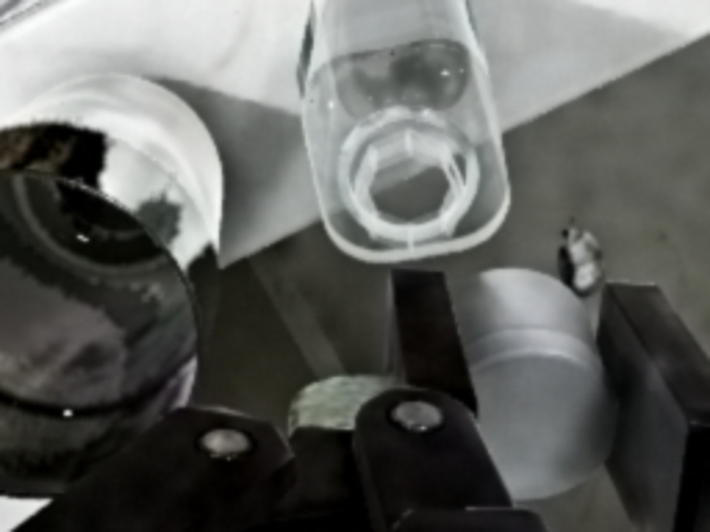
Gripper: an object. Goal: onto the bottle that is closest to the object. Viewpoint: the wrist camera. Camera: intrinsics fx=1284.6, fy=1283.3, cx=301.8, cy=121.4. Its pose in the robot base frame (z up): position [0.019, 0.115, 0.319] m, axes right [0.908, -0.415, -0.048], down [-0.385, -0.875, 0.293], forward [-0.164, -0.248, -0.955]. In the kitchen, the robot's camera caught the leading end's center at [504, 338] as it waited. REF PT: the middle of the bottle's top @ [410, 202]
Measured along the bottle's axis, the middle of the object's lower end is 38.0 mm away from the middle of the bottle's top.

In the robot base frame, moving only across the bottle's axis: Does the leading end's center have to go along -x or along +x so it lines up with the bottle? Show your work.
Move right ≈ -10.5 mm, along [0.97, -0.25, 0.00]
Move to the far side ≈ -7.3 mm, along [-0.25, -0.97, 0.00]
x: -10.5 × 0.97 + -7.3 × -0.25 = -8.4 mm
Final answer: -x
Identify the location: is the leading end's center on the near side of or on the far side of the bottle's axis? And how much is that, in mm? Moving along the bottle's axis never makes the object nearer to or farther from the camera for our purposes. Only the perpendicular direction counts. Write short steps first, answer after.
Leading end at [504, 338], bottle at [410, 202]
Gap along the axis ≈ 38.0 mm
Pushed straight on, it lands at [480, 233]
Its miss has a component of 41.5 px to the far side
Scale that way ≈ 5.73 px/mm
Offset = 41.5 / 5.73 = 7.2 mm
Final answer: 7.2 mm to the far side
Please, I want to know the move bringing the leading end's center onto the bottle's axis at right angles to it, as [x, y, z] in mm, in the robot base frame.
[-8.4, 9.6, 0.0]
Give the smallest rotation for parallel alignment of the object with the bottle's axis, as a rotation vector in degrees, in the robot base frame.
[-9, 2, 0]
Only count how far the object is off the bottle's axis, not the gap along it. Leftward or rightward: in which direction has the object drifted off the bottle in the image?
Rightward
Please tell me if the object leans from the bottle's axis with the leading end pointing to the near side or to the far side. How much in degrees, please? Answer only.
10° to the near side
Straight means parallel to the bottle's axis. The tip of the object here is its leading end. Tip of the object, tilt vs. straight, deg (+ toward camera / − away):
10°
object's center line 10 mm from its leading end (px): [515, 385]
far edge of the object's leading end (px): [514, 406]
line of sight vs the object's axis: 37°
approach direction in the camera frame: [0.05, -0.29, 0.95]
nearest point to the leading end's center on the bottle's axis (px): [419, 301]
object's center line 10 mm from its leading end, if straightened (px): [512, 374]
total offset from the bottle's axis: 12.7 mm
